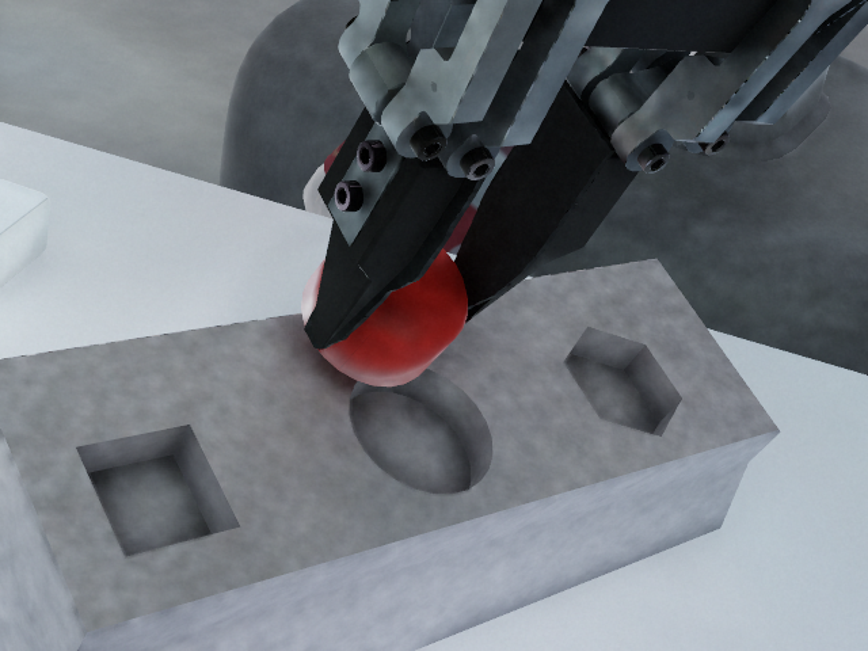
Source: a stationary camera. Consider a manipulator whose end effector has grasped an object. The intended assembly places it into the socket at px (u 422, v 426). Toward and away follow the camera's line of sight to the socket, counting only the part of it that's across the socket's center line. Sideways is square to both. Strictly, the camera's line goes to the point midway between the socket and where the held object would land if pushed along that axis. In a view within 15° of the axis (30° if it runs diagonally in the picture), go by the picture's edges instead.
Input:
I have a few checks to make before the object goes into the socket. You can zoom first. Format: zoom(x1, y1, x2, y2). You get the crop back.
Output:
zoom(100, 120, 620, 640)
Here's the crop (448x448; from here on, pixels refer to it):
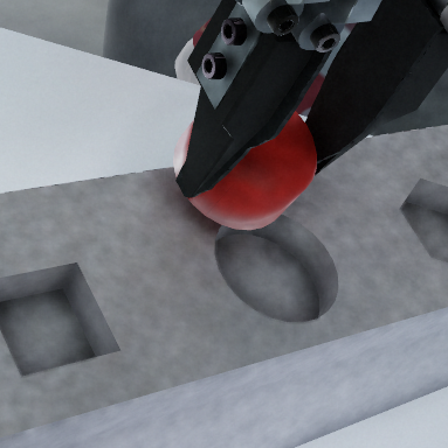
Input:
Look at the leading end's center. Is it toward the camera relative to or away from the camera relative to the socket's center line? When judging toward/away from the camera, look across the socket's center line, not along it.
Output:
away
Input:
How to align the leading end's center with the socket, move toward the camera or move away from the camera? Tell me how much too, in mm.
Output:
toward, 10.2 mm
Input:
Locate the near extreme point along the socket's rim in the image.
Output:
[250, 307]
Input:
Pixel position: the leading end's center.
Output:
[231, 174]
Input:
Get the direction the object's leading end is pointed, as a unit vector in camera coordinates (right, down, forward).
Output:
[-0.48, 0.51, 0.71]
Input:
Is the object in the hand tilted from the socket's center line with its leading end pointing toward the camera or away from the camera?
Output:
away
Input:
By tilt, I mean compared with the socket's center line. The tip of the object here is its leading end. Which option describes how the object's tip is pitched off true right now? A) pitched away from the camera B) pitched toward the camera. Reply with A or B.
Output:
A
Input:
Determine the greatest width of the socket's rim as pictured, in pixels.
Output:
137 px
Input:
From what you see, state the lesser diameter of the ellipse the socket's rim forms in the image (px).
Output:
96 px
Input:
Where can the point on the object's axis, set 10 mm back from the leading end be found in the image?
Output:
[249, 153]
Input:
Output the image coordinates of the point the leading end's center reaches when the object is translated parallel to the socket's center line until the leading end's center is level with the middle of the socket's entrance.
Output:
[221, 190]
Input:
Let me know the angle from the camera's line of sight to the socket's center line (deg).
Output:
45°
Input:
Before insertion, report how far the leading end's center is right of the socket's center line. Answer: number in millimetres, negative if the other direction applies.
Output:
-21.8
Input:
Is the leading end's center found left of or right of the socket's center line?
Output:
left
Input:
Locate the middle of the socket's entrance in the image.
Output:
[277, 264]
